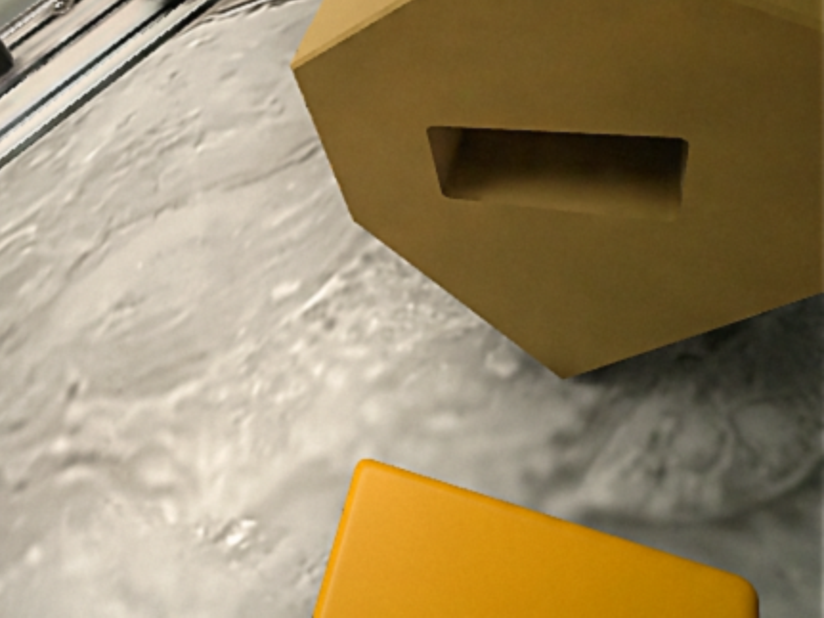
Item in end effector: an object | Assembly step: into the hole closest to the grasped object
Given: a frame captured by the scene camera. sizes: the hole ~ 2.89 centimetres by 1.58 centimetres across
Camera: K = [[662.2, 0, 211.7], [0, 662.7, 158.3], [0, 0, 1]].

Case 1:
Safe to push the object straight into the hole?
No. Shift the object 4.6 mm left and 7.5 mm away from the camera. Then slide it straight in.

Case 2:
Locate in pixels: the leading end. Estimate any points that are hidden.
(534, 532)

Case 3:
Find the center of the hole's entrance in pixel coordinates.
(547, 172)

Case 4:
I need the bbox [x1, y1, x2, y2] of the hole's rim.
[424, 125, 690, 222]

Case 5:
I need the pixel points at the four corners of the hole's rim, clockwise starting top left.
(424, 125), (690, 138), (678, 222), (442, 197)

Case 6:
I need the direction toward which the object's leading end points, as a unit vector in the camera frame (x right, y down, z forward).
[0.40, -0.75, 0.53]

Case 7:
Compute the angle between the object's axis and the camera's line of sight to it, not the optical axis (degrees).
76 deg

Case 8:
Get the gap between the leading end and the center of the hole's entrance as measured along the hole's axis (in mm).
44.6 mm

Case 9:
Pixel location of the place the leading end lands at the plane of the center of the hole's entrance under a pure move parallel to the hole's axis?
(596, 139)

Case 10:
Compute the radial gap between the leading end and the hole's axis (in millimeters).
8.8 mm

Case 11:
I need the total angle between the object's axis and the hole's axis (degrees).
2 deg
